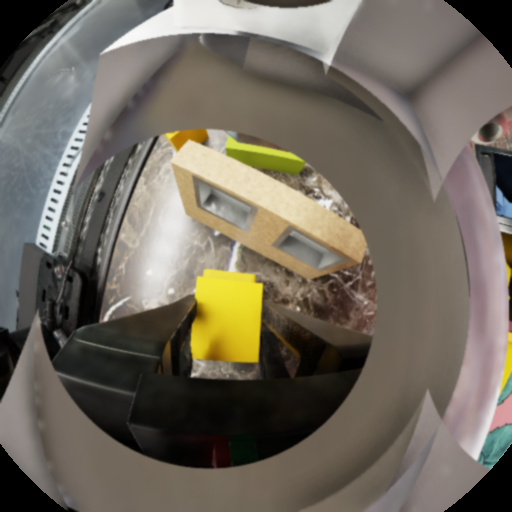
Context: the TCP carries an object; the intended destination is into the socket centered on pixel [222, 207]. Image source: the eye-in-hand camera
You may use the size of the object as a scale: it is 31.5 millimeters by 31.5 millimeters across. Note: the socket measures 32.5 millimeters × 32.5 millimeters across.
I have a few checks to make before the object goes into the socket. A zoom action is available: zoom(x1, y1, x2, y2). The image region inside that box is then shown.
zoom(140, 140, 390, 390)
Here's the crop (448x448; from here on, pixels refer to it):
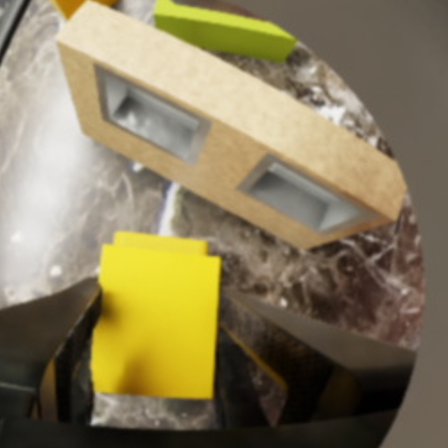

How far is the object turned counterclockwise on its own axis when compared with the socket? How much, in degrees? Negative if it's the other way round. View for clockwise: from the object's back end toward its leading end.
-2

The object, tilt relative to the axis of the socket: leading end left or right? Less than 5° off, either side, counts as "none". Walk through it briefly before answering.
Leading end at [158, 245]
30 mm back along its center line: [149, 345]
If it were straight, that would be at [112, 333]
The difference has a component of 36.8 px right
At about 3.38 px/mm, that's 36.8 / 3.38 = 10.9 mm
Its back end leans asin(10.9 / 30) = 21° that way, so its leading end points left
Final answer: Left

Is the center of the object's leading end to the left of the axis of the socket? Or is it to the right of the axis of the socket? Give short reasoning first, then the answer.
Leading end at [158, 245], socket at [148, 120]
Gap along the axis ≈ 35.5 mm
Pushed straight in, it lands at [208, 150]
Its miss has a component of 67.3 px right
Scale that way ≈ 3.02 px/mm
Offset = 67.3 / 3.02 = 22.3 mm
Final answer: Right

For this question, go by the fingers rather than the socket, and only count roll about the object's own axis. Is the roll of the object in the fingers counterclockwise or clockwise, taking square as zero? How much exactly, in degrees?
1° counterclockwise

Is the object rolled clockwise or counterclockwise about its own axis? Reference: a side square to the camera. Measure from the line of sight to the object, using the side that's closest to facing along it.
Clockwise

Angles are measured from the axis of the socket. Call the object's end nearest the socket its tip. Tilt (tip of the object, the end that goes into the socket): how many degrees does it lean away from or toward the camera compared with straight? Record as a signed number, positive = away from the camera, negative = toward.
8°

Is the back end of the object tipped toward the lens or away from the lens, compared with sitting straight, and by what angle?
Toward the lens, 8°

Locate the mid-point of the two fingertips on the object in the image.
[152, 304]

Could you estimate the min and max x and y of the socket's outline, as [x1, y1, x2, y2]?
[104, 74, 199, 159]

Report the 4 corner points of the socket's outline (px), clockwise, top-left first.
[104, 74], [199, 121], [185, 159], [110, 119]

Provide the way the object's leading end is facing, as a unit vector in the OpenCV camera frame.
[0.06, -0.95, 0.32]

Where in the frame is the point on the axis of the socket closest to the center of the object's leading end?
[93, 211]

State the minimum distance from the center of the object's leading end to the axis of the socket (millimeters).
22.6

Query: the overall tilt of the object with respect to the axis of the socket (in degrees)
23
